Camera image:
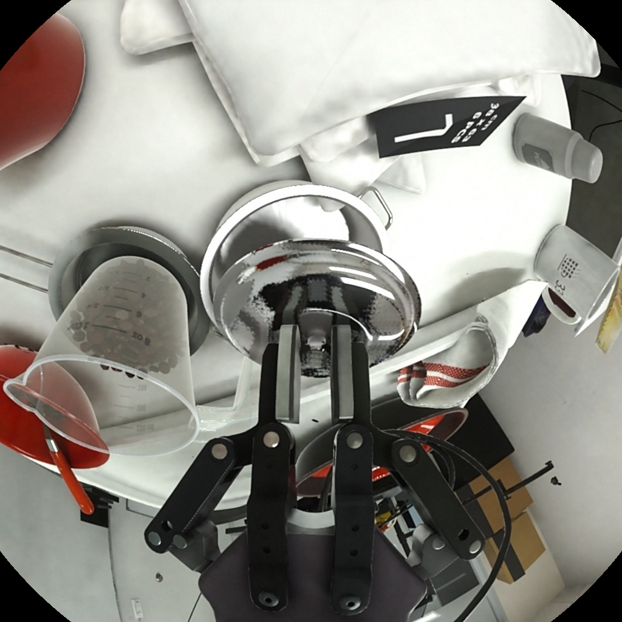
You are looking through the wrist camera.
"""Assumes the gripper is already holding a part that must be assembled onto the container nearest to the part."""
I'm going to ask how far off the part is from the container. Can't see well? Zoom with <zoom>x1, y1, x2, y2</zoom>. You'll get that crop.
<zoom>70, 110, 410, 450</zoom>
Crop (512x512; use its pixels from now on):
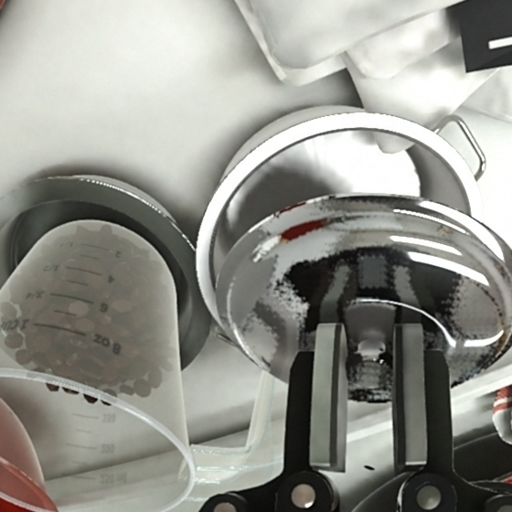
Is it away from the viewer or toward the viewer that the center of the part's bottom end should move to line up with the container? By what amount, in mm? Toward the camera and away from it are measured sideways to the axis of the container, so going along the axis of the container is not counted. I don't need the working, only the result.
toward, 9.0 mm
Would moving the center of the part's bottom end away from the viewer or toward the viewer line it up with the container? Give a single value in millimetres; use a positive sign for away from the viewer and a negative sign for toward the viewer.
-9.0
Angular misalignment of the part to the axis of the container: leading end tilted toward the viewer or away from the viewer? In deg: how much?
toward, 2 degrees
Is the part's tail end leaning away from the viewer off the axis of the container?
yes
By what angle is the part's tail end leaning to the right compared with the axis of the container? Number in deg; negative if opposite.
-20
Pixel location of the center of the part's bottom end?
[372, 323]
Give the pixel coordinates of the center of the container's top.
[349, 262]
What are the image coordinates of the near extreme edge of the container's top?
[288, 126]
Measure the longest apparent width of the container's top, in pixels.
298 px
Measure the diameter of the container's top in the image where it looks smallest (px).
242 px
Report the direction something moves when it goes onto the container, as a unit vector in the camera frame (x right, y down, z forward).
[-0.28, -0.63, 0.72]
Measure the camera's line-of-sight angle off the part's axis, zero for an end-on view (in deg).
52 degrees
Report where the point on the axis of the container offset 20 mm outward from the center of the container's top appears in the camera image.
[367, 300]
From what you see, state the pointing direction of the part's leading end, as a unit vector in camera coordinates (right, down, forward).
[0.03, -0.76, 0.65]
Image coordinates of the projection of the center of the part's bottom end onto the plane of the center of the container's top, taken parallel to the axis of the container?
[354, 283]
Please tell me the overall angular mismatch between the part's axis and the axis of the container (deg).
20 degrees
